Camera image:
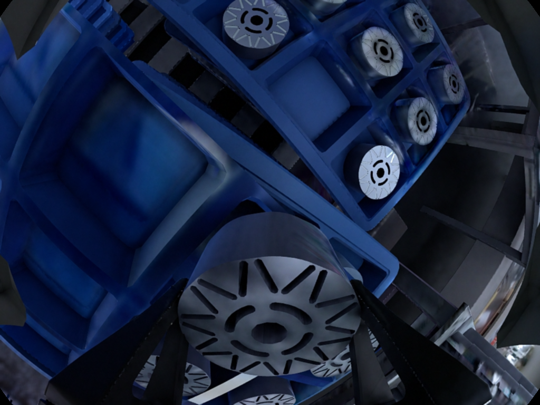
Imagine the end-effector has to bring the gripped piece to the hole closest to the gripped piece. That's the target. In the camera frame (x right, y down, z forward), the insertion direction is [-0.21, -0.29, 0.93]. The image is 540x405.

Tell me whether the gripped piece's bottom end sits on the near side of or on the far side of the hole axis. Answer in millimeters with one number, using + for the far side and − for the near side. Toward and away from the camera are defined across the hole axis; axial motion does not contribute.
-27.4

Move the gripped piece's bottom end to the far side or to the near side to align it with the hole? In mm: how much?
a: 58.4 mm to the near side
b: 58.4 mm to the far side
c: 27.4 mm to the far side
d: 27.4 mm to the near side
c

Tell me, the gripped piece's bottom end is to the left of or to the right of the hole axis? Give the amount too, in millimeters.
Right, 11.5 mm

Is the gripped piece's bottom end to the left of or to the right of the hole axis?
Right
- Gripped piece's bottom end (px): (269, 276)
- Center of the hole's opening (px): (256, 302)
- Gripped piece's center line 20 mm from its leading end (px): (269, 300)
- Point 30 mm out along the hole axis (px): (266, 336)
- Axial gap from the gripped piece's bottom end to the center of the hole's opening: 12.3 mm
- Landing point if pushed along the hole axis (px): (264, 264)
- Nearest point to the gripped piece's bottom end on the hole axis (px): (260, 314)
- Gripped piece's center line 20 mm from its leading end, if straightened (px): (278, 299)
